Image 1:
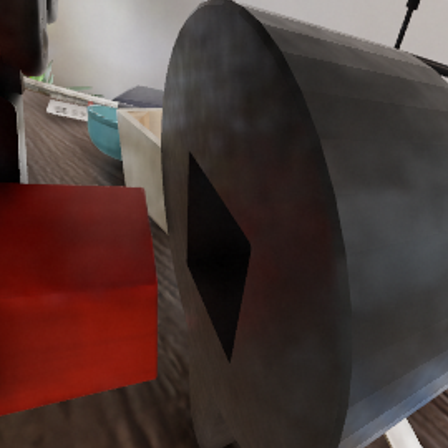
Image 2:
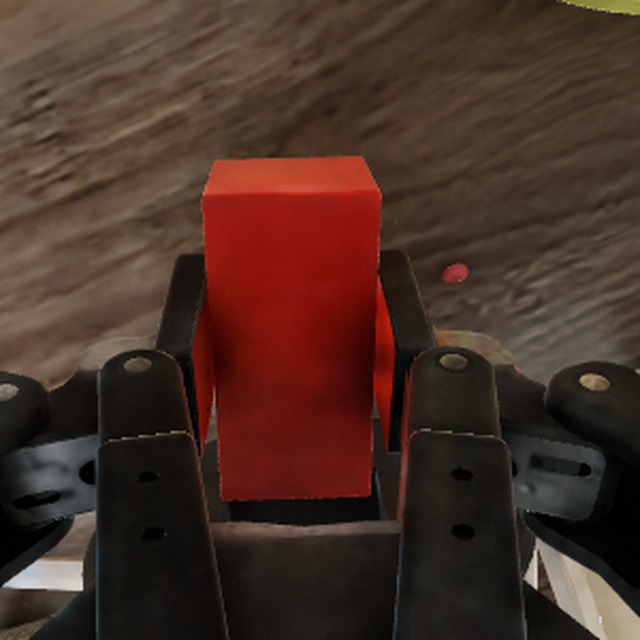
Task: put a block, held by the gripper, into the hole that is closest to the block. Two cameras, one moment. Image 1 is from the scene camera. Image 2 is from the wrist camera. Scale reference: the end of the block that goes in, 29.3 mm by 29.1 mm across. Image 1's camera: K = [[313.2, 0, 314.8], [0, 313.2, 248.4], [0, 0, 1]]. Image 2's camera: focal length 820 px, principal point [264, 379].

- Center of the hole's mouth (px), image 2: [302, 518]
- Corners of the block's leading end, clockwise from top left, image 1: [145, 184], [159, 283], [158, 380], [147, 280]
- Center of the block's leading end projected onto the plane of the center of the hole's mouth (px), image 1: [208, 270]
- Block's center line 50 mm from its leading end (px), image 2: [290, 227]
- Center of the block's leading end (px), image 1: [151, 281]
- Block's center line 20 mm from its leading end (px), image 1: [25, 293]
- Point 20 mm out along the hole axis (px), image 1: [103, 275]
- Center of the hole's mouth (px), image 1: [209, 257]
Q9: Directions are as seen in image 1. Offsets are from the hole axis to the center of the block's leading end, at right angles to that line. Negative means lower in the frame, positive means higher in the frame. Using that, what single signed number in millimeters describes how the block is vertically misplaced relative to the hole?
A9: -2.9 mm
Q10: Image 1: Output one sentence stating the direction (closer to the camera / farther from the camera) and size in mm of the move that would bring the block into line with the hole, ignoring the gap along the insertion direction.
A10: Move it 2.8 mm closer to the camera.
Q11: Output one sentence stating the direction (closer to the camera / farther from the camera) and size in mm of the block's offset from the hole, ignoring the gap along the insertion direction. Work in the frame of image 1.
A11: The block is 2.8 mm farther from the camera.
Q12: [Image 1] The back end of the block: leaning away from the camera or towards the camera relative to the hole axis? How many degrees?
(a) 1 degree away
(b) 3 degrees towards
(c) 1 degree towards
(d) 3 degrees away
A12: d
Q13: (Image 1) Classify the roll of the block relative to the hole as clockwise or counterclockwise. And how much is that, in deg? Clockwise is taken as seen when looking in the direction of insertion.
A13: Clockwise, 1 degree
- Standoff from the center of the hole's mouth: 11.9 mm
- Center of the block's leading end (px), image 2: [294, 460]
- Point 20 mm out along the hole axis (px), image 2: [289, 436]
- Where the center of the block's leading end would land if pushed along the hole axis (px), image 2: [301, 508]
